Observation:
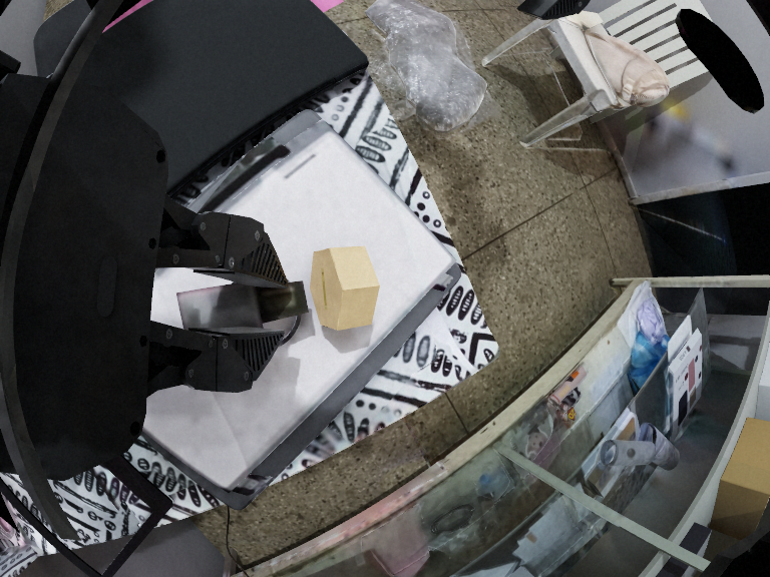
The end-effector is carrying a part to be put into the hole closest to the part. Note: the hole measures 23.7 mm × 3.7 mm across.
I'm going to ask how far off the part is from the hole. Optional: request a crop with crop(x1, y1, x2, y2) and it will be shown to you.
crop(200, 240, 380, 420)
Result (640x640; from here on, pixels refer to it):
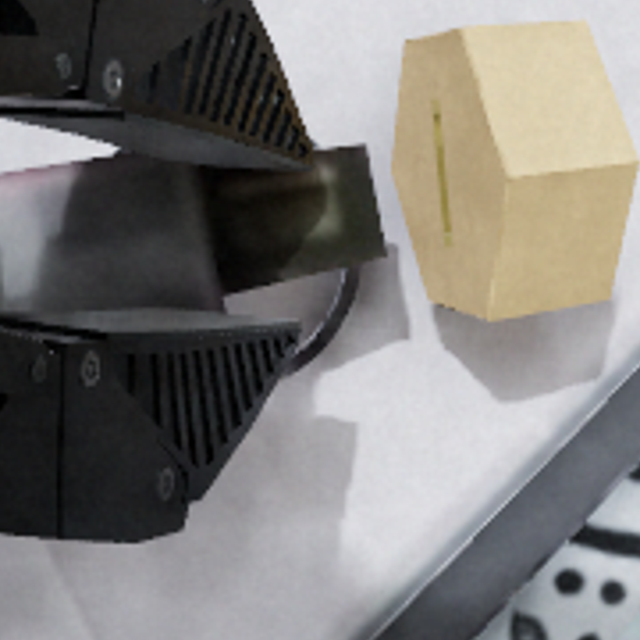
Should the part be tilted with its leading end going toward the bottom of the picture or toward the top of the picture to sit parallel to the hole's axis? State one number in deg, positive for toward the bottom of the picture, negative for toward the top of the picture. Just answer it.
3
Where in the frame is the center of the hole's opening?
(441, 173)
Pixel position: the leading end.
(377, 199)
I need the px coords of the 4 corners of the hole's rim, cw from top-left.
(433, 113), (439, 113), (451, 233), (444, 232)
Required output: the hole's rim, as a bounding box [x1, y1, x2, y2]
[433, 113, 451, 233]
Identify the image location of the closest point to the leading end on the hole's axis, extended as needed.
(377, 181)
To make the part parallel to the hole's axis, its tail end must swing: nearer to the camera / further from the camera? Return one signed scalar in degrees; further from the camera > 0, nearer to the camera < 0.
7
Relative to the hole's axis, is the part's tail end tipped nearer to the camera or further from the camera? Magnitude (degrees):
Nearer, 7°
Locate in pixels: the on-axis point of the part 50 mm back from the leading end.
(130, 248)
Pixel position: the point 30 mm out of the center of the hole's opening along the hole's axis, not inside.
(295, 191)
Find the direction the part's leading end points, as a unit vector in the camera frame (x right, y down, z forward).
[0.77, -0.16, 0.62]
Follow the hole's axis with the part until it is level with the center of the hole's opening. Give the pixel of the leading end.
(440, 191)
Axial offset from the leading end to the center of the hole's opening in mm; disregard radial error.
13.5 mm
